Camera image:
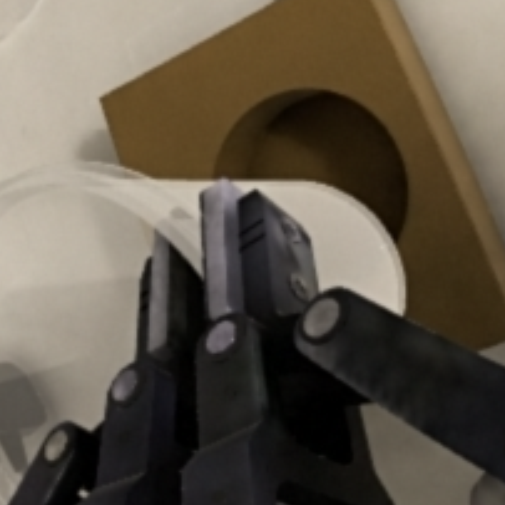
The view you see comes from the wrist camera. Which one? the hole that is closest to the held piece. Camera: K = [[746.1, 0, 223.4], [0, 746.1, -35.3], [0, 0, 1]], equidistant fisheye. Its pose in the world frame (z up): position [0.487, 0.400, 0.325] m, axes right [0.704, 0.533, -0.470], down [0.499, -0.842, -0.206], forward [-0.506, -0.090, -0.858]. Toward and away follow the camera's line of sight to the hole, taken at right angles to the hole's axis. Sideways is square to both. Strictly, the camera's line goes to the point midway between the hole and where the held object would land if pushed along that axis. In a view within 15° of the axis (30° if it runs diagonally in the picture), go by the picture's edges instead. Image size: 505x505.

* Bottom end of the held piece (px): [299, 288]
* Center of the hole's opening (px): [304, 193]
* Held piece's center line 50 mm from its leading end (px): [235, 318]
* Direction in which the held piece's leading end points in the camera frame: [0.47, 0.20, 0.86]
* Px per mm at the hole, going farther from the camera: 2.3
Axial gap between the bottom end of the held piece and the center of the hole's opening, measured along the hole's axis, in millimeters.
Can't tell exactly at this size: probably 1 to 32 mm. A closer look would settle it.
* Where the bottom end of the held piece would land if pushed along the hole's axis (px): [326, 275]
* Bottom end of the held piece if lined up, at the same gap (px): [276, 198]
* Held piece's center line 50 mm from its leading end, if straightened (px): [235, 317]
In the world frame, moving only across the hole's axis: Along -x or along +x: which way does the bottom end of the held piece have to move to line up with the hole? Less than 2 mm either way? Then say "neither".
-x
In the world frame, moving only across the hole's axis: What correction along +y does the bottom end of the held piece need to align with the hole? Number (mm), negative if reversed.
+20.8
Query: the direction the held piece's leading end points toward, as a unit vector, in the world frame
[0.00, 0.01, -1.00]
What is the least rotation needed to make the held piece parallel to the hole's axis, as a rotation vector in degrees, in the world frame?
[-1, 0, 0]
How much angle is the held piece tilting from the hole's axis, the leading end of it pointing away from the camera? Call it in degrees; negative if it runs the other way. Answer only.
0
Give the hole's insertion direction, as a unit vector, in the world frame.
[0.00, 0.00, -1.00]
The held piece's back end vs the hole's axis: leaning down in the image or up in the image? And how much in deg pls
Down, 1 deg
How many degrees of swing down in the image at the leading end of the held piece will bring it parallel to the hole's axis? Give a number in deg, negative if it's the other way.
+1
